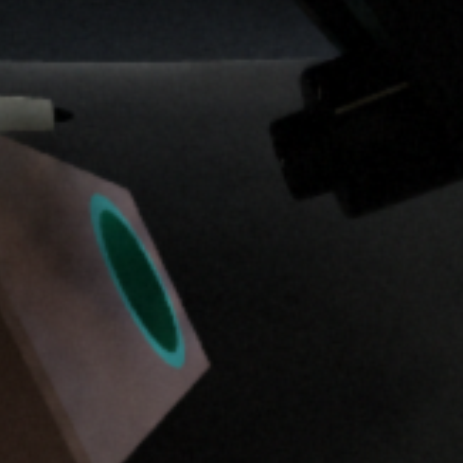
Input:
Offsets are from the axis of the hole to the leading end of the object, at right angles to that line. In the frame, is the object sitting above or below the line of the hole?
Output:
Above
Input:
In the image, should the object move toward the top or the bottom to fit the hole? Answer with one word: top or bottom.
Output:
bottom
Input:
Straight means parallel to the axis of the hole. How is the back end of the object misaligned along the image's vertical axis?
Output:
Tilted down
